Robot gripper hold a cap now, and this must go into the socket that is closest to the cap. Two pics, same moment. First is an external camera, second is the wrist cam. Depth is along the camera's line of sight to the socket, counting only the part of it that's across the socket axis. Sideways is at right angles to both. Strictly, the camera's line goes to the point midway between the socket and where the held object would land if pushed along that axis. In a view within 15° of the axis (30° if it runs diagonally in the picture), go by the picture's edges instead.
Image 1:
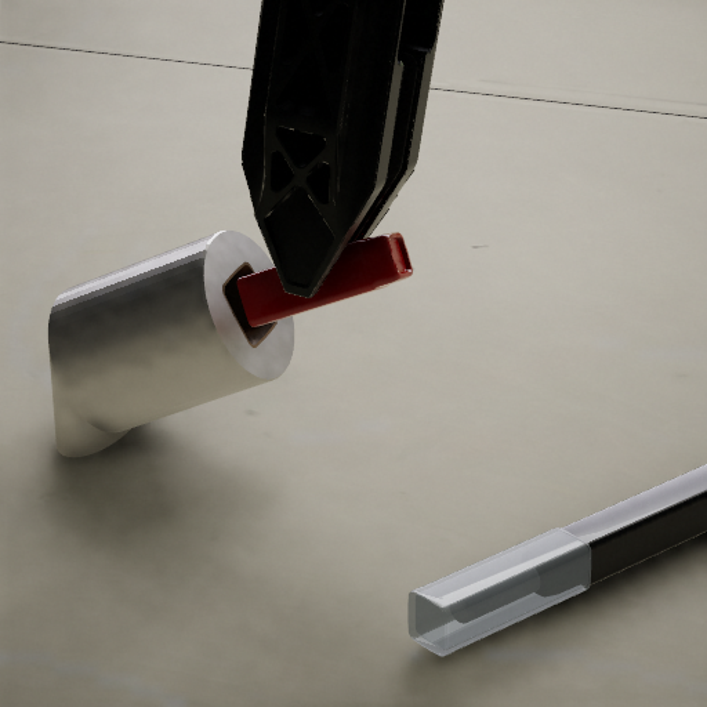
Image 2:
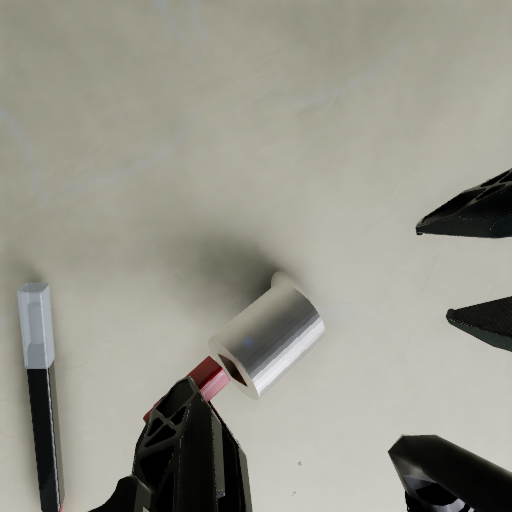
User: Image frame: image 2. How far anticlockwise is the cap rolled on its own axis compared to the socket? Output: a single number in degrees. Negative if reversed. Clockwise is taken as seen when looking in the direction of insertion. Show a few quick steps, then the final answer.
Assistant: Across its leading end, its midline runs from [212, 361] to [227, 374]
Matched to the socket, that would run from [214, 363] to [225, 372]
So it's rolled about 18° clockwise
Final answer: -18
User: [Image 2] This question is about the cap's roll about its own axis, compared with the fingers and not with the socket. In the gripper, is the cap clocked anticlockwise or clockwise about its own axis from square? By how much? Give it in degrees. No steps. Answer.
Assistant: clockwise, 9 deg
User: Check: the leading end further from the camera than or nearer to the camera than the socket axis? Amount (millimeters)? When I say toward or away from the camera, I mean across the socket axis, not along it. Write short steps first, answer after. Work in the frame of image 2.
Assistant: Image 2: leading end at [219, 367], socket at [232, 369]
Image 1: leading end at [253, 300], socket at [250, 304]
Let g be the gap along the axis, d the offset away from image 2's camera, and s the offset downward in image 2
s ≈ -4.1 mm
In image 2 it looks 3.5 mm out along the axis: 0.97 g + 0.23 d = 3.5
In image 1 it looks -0.5 mm across the axis (down is positive): 0.69 d - 0.72 s = -0.5
Solving: g = 4.8 mm, d = -5.0 mm
Final answer: nearer, 5.0 mm
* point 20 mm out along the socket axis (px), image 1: [327, 277]
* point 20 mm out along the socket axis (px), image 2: [195, 401]
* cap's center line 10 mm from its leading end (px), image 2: [201, 384]
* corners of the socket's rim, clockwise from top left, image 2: [216, 352], [232, 361], [248, 387], [231, 377]
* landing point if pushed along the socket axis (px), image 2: [228, 360]
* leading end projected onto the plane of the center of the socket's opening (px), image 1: [234, 307]
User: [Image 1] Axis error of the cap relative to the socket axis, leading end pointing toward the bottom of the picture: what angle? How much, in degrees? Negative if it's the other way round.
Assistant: -2
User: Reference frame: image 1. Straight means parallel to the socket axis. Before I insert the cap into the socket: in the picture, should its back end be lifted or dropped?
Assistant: Lifted
